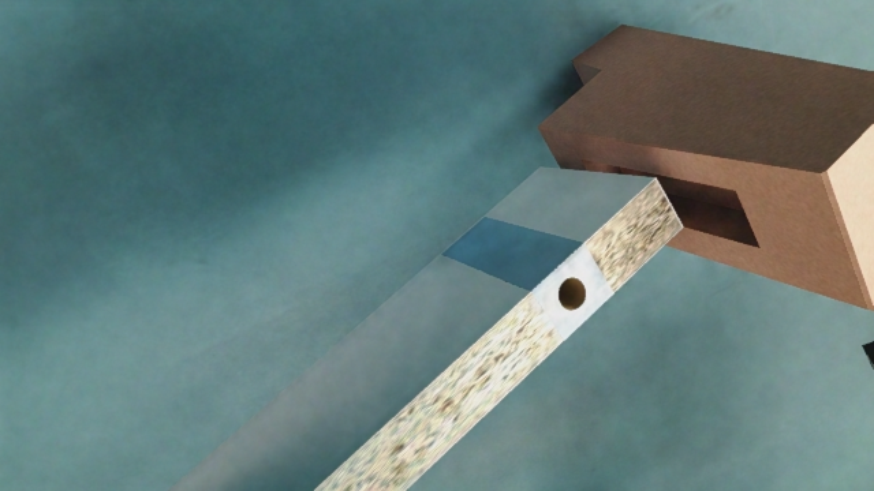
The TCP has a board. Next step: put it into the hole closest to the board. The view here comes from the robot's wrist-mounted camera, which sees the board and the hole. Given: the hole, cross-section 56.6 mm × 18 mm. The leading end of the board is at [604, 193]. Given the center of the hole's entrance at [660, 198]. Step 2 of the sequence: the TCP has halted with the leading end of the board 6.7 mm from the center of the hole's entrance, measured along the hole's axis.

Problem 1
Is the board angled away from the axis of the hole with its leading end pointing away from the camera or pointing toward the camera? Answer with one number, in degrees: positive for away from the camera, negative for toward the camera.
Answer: -0.1
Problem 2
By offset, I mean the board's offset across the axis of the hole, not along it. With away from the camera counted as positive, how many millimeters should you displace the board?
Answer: -8 mm
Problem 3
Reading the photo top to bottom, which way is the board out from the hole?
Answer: Toward the top
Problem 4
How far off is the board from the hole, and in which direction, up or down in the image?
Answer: 11 mm up
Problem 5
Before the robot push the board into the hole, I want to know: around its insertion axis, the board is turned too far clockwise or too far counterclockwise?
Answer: Too far counterclockwise
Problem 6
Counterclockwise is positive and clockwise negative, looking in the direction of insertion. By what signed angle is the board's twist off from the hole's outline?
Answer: +6.7°
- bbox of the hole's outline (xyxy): [580, 159, 760, 248]
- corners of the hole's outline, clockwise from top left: [580, 159], [735, 190], [760, 248], [605, 205]
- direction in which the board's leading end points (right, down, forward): [0.74, -0.64, 0.20]
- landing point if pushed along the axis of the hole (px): [620, 177]
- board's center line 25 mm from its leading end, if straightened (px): [540, 252]
